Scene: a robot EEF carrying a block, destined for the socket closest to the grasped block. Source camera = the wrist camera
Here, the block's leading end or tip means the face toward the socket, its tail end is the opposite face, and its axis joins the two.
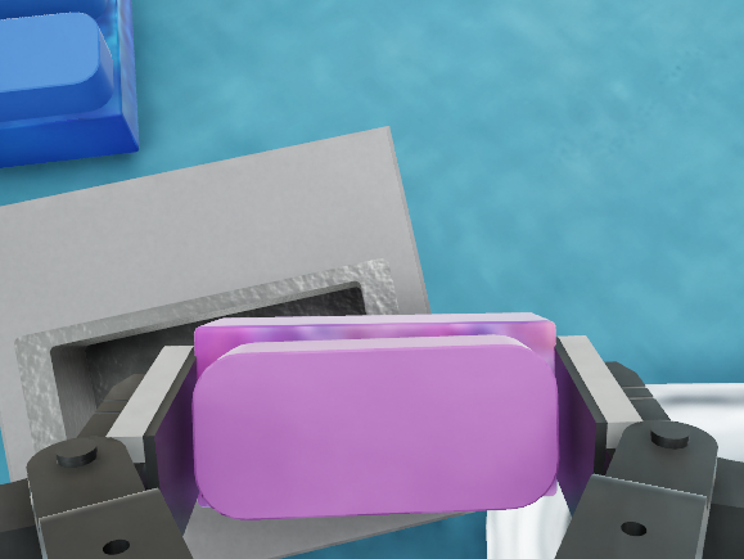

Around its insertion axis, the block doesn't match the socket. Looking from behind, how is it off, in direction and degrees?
Clockwise by 11°
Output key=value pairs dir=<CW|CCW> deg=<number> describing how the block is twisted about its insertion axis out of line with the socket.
dir=CW deg=11
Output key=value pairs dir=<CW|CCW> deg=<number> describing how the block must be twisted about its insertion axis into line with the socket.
dir=CCW deg=11
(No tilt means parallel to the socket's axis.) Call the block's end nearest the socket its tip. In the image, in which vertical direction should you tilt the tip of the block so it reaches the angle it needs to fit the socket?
Down
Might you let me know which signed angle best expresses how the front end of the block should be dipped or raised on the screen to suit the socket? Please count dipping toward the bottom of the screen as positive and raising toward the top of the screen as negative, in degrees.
+5°
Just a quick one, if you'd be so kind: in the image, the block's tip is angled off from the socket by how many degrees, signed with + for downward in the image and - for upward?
-5°
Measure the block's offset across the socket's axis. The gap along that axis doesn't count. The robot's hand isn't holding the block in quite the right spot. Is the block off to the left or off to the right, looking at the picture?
It's off to the right.
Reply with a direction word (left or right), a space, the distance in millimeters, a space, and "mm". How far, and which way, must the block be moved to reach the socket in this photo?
left 31.5 mm
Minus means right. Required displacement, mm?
31.5 mm
